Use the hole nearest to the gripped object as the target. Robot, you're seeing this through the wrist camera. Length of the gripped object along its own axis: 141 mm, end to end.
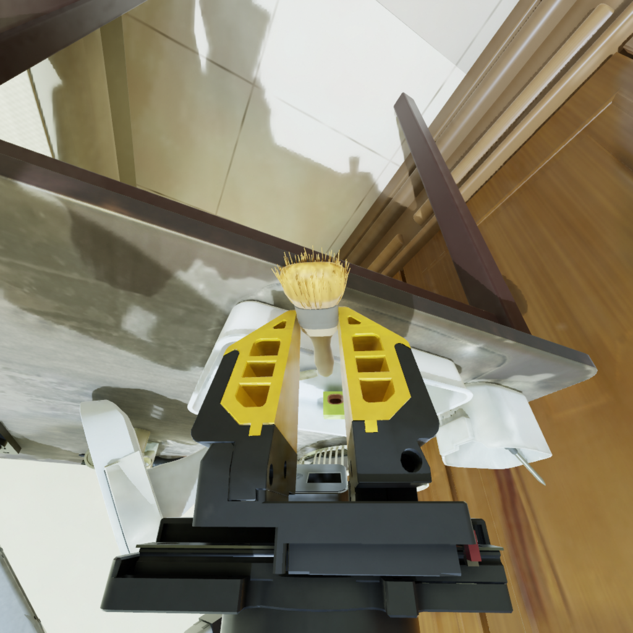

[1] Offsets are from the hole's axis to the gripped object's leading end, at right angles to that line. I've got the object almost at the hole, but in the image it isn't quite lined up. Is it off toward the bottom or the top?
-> bottom
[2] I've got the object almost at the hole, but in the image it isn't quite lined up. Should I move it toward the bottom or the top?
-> top
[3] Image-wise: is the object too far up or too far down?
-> Too far down
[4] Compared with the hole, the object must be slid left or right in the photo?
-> Right
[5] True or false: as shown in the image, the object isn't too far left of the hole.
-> False
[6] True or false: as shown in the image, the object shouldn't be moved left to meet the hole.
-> True
